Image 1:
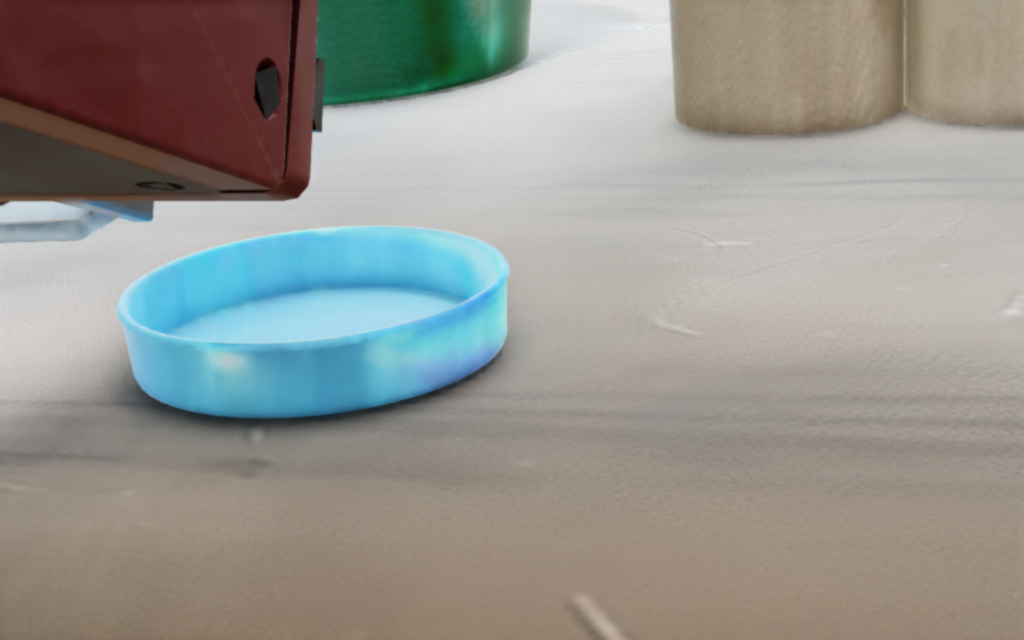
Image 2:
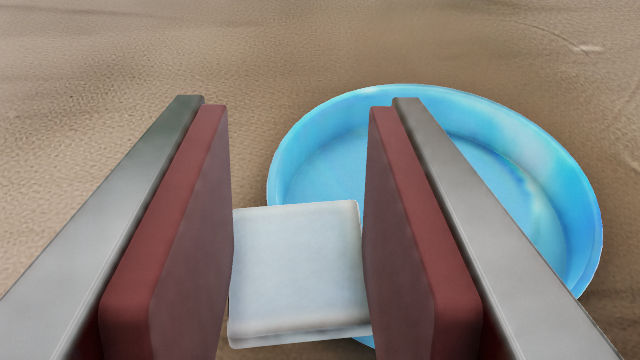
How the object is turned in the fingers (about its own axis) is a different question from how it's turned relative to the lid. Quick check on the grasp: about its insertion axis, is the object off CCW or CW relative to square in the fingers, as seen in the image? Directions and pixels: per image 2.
CCW
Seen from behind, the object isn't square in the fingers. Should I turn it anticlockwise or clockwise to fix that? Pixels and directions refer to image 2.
clockwise
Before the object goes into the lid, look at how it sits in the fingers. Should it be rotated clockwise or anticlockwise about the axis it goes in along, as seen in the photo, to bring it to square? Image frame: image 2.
It should be rotated clockwise.
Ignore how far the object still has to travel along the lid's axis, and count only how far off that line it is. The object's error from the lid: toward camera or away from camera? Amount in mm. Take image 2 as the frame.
Toward camera, 38.3 mm.
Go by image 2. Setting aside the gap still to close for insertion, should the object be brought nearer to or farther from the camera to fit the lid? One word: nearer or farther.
farther
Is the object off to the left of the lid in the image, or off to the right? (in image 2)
It's off to the left.
